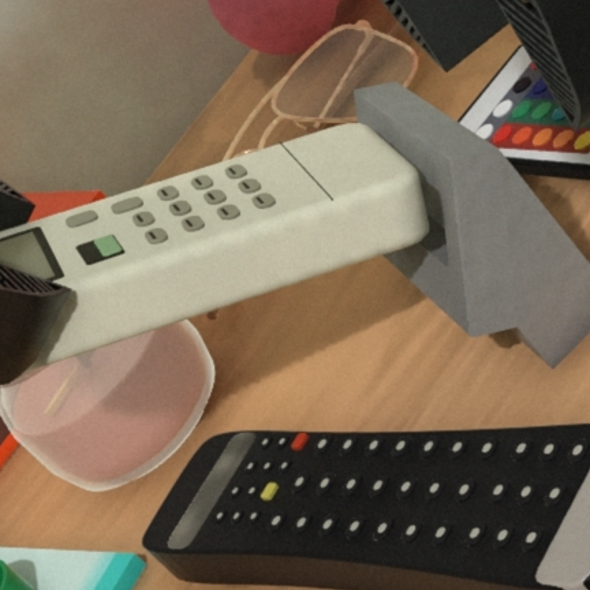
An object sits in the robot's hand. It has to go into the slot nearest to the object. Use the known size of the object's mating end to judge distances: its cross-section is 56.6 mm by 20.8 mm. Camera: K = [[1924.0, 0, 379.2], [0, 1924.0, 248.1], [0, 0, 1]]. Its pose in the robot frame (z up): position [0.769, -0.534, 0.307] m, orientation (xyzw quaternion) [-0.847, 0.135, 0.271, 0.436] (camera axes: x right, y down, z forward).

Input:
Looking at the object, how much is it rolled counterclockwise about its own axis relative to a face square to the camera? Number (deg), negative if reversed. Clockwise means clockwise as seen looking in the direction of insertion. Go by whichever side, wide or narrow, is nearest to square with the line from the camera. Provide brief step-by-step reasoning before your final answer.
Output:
Across its leading end, its midline runs from [392, 143] to [405, 205]
Square to the camera, that would run from [388, 141] to [409, 207]
So it's rolled about 23° clockwise
Final answer: -23

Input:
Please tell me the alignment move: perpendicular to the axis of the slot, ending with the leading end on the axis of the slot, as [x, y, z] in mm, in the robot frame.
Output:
[-3.0, -3.9, -7.1]

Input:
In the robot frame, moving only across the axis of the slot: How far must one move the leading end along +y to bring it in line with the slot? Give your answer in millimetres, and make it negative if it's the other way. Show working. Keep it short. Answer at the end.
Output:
Move toward the bottom of the picture ≈ 8.6 mm, along [-0.29, -0.54, -0.79]
Move to the far side ≈ 1.0 mm, along [-0.56, 0.77, -0.33]
y: 8.6 × -0.54 + 1.0 × 0.77 = -3.9 mm
Final answer: -3.9

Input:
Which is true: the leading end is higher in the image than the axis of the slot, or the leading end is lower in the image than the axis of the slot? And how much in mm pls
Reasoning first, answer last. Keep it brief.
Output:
Leading end at [399, 174], slot at [410, 202]
Gap along the axis ≈ 1.7 mm
Pushed straight in, it lands at [404, 173]
Its miss has a component of 29.6 px toward the top of the picture
Scale that way ≈ 3.46 px/mm
Offset = 29.6 / 3.46 = 8.6 mm
Final answer: higher, 8.6 mm

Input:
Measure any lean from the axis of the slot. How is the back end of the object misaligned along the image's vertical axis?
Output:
Tilted down

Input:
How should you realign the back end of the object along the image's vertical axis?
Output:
Tilt it up

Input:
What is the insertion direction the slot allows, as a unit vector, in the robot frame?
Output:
[0.78, 0.34, -0.52]

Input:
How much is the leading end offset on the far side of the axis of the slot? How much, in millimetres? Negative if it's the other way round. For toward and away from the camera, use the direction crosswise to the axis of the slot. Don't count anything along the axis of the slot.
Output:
-1.0

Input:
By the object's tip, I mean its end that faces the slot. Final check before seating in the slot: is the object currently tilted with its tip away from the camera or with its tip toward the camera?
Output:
It is tilted with its tip 2° toward the camera.

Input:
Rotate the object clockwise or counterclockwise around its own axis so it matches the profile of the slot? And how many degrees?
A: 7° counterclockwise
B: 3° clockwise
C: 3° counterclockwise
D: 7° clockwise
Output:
C

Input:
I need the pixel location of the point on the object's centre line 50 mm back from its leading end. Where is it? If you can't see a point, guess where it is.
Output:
[236, 227]

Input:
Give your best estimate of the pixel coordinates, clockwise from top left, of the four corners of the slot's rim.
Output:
[374, 141], [440, 192], [449, 269], [382, 212]

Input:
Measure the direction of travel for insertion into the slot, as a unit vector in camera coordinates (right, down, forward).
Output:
[0.94, -0.21, 0.26]

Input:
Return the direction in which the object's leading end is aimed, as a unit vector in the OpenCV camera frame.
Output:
[0.92, -0.31, 0.23]

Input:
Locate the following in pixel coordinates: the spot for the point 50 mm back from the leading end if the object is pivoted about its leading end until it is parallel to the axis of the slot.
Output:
[232, 211]
